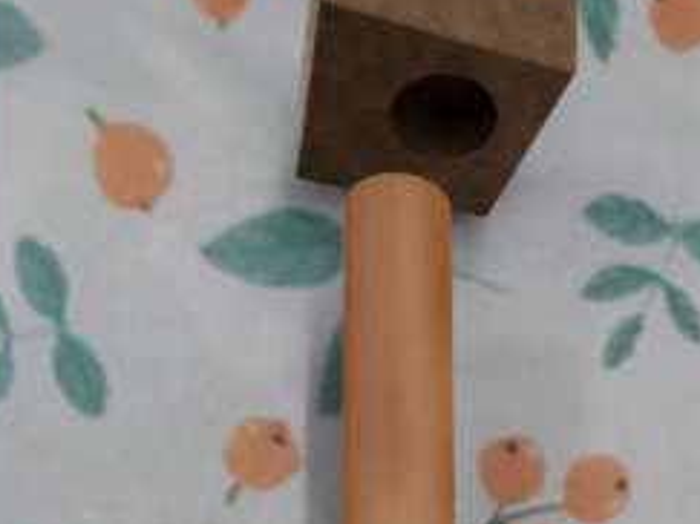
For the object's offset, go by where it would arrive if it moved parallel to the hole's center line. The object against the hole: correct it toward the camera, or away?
away
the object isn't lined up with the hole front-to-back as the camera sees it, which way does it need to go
back, away from the camera
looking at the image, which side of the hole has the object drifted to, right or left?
left
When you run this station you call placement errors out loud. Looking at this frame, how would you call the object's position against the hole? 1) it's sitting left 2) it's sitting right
1
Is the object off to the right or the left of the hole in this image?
The left
